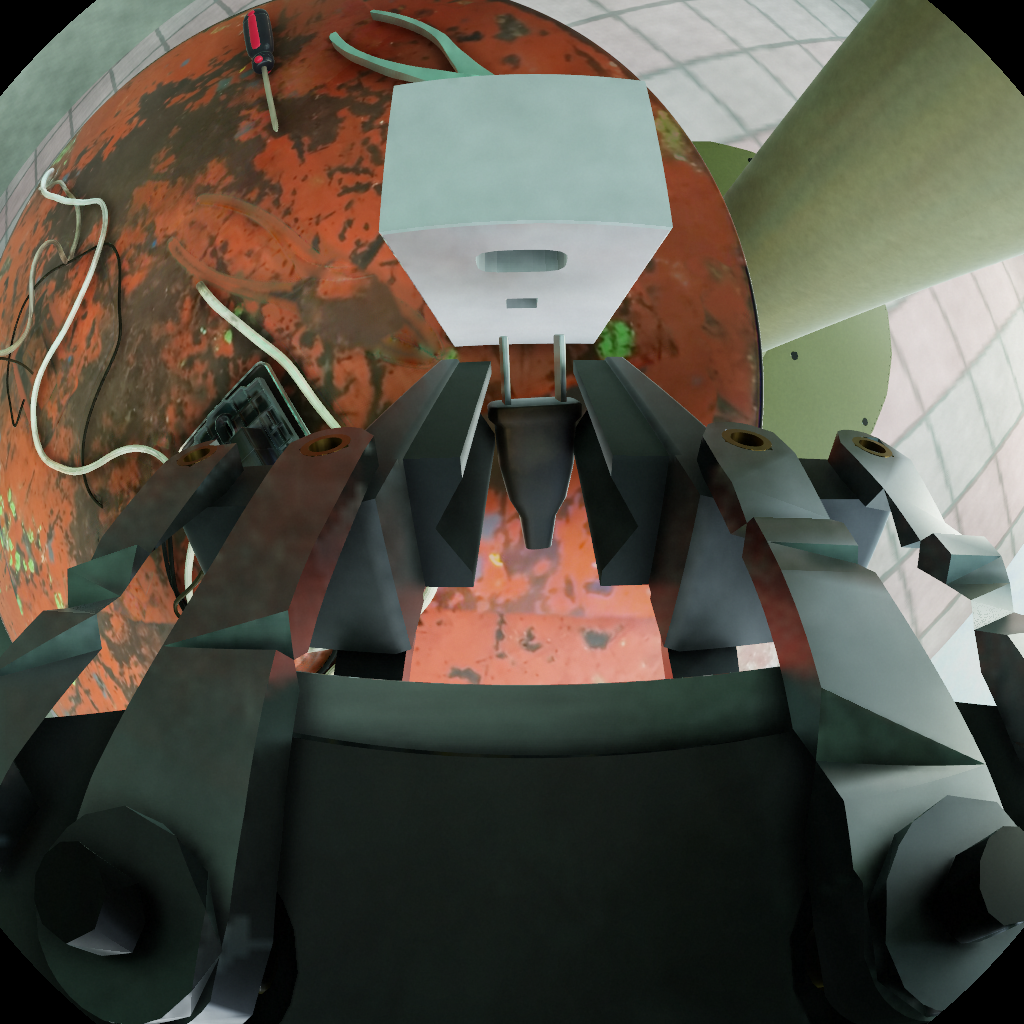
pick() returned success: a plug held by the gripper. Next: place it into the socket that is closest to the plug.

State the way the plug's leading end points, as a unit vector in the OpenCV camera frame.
[-0.04, -0.92, -0.38]

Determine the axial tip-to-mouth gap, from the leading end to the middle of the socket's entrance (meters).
0.0210

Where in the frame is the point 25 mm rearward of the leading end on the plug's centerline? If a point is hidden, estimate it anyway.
(535, 437)

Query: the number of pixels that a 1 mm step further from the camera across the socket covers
1.5

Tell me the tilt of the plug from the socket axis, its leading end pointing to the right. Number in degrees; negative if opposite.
-0.5

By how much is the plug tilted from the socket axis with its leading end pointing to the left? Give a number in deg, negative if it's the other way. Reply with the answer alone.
0.5

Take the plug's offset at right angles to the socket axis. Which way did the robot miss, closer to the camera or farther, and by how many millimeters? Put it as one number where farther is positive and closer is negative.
-4.4 mm

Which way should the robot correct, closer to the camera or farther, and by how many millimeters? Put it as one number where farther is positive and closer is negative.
+4.4 mm

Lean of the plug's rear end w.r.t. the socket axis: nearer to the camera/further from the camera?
Further

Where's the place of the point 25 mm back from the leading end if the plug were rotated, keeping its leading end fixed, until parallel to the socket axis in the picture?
(534, 440)

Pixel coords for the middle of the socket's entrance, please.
(521, 261)

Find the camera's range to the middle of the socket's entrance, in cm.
11.9 cm

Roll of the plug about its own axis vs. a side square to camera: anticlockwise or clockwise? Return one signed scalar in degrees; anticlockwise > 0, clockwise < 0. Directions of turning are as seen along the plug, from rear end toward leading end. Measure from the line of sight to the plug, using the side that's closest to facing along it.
-10.6

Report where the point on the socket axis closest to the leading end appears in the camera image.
(524, 339)

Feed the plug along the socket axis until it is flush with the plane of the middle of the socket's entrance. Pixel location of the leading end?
(528, 254)

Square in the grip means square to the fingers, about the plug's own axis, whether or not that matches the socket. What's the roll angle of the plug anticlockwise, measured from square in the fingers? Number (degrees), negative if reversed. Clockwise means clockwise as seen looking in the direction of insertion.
-10.3

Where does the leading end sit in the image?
(531, 334)

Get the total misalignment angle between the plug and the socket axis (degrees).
15.0
